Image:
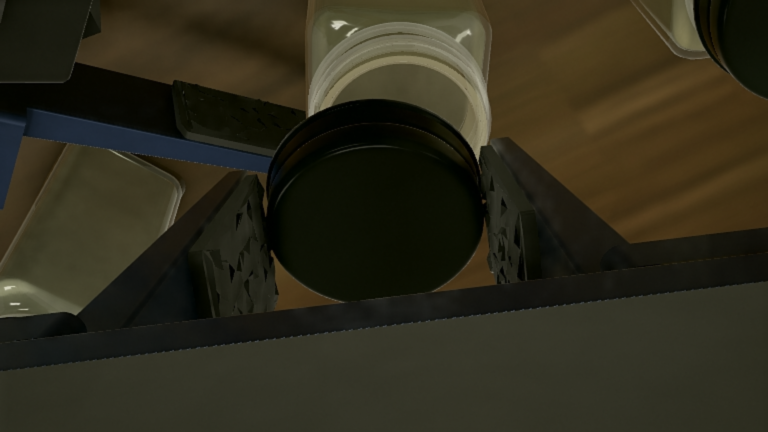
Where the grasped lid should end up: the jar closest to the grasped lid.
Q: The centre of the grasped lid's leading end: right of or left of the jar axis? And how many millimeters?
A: left, 6.3 mm
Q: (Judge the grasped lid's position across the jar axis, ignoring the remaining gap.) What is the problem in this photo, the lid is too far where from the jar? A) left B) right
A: A
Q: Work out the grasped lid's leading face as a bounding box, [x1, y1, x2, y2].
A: [266, 97, 480, 267]
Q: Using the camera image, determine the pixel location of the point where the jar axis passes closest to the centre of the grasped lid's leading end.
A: [404, 166]
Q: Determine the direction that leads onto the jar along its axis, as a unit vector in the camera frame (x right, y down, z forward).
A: [-0.04, -0.55, 0.84]
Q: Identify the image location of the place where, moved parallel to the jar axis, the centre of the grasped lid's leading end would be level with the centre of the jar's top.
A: [372, 158]
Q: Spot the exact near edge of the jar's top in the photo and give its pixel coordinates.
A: [395, 53]
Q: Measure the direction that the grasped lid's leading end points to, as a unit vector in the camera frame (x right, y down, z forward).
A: [-0.03, -0.63, 0.78]
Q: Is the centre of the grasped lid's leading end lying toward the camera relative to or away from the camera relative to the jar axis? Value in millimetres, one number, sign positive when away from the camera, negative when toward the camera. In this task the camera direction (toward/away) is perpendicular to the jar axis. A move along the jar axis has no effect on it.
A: 4.4
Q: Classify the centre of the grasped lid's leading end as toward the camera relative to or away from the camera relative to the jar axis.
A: away
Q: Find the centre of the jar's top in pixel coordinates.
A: [401, 136]
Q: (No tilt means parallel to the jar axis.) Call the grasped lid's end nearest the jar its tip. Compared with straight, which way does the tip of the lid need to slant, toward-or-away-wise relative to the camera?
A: Away from the camera
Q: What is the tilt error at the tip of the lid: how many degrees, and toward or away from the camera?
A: 5.9° toward the camera
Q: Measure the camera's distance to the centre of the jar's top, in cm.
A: 17.5 cm
